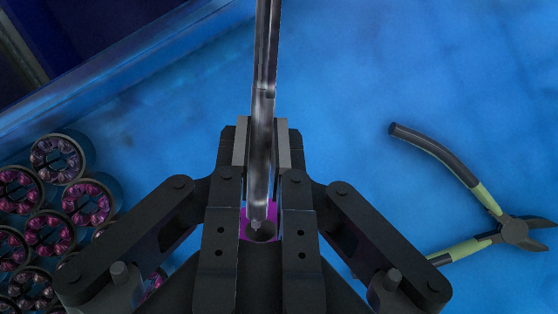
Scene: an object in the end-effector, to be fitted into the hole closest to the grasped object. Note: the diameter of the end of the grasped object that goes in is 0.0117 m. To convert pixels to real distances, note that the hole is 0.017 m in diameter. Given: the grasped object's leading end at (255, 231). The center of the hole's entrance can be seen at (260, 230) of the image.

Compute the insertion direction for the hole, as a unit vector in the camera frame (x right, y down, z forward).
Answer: [-0.02, 0.80, 0.60]
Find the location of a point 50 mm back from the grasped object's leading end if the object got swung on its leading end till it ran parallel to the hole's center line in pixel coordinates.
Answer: (253, 159)
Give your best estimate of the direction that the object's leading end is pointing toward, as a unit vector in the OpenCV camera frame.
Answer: [-0.07, 0.90, 0.42]
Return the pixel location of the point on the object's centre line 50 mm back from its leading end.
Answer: (260, 148)
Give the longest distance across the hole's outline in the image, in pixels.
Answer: 30 px
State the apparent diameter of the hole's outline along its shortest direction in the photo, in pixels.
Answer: 22 px
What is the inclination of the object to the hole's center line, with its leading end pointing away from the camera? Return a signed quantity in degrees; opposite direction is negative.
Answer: -12
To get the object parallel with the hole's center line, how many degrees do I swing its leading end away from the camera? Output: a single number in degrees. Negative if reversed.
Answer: 12
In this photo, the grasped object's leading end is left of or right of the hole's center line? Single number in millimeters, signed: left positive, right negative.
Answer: 2.9
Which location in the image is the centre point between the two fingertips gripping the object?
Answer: (261, 139)
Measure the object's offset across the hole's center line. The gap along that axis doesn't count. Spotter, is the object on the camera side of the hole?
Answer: Yes
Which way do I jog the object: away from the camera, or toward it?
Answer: away
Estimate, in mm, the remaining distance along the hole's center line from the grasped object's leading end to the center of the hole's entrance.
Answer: 1.8 mm
